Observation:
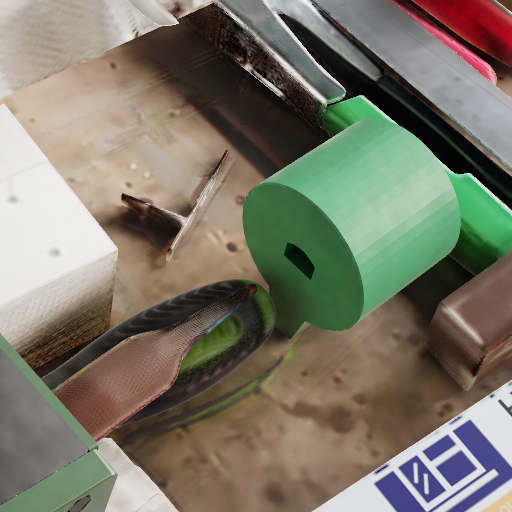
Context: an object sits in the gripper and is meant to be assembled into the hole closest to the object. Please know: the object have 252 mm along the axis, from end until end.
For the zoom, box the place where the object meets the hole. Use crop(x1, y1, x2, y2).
crop(140, 180, 330, 370)
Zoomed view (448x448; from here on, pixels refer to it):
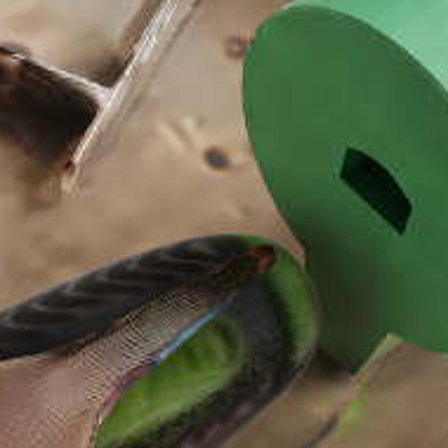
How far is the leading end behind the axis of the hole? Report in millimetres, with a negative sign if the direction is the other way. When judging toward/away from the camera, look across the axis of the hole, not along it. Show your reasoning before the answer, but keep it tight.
Leading end at (271, 251), hole at (376, 186)
Gap along the axis ≈ 18.3 mm
Pushed straight in, it lands at (359, 190)
Its miss has a component of 16.1 px away from the viewer
Scale that way ≈ 3.47 px/mm
Offset = 16.1 / 3.47 = 4.6 mm
Answer: 4.6
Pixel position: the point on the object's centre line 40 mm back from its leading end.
(59, 395)
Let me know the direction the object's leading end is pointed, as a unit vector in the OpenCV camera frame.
[0.74, -0.49, 0.46]
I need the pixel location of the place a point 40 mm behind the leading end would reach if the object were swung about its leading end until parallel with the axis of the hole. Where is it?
(63, 394)
